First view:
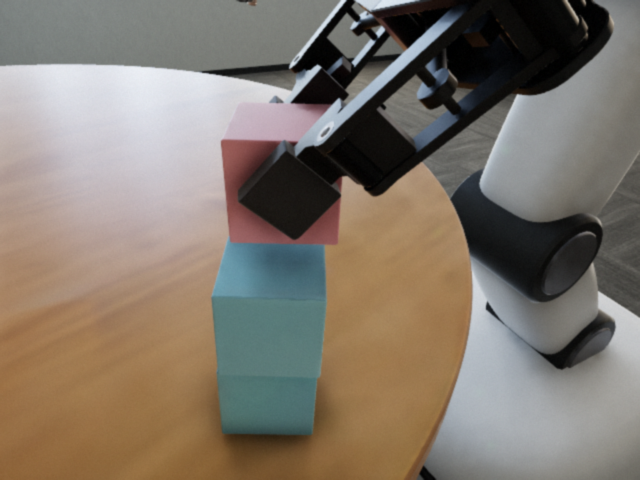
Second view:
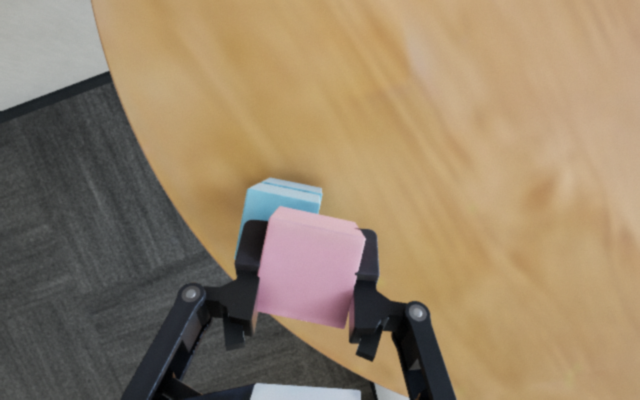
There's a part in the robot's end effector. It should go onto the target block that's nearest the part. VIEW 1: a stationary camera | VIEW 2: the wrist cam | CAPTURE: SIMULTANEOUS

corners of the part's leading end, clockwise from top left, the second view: x=279, y=205, x=355, y=222, x=338, y=295, x=263, y=280
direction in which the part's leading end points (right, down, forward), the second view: [-0.01, -0.10, 1.00]
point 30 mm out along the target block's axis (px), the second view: x=266, y=251
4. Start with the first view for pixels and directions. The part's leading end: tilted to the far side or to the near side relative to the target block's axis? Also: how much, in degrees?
0 deg
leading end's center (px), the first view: x=286, y=216
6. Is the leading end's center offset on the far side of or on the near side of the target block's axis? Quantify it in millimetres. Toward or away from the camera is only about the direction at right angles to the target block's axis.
far side, 14.2 mm
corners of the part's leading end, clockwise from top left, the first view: x=243, y=192, x=334, y=194, x=338, y=245, x=229, y=243
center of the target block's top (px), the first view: x=273, y=264
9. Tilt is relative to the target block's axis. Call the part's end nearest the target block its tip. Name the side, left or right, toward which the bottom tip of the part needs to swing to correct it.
left
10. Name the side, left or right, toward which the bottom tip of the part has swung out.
right
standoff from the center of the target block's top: 7.5 mm
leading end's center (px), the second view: x=309, y=251
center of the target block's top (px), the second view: x=276, y=232
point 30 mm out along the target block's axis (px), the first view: x=273, y=168
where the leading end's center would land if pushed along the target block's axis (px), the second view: x=309, y=246
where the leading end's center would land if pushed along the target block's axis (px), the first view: x=286, y=237
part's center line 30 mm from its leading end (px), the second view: x=307, y=274
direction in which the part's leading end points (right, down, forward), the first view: [-0.03, 0.83, 0.55]
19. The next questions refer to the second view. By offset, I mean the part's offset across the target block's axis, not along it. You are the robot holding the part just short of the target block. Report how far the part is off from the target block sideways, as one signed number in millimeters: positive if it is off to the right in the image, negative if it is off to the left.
+13.4 mm
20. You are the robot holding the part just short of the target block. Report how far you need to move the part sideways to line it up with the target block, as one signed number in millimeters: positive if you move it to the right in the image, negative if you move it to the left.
-13.4 mm
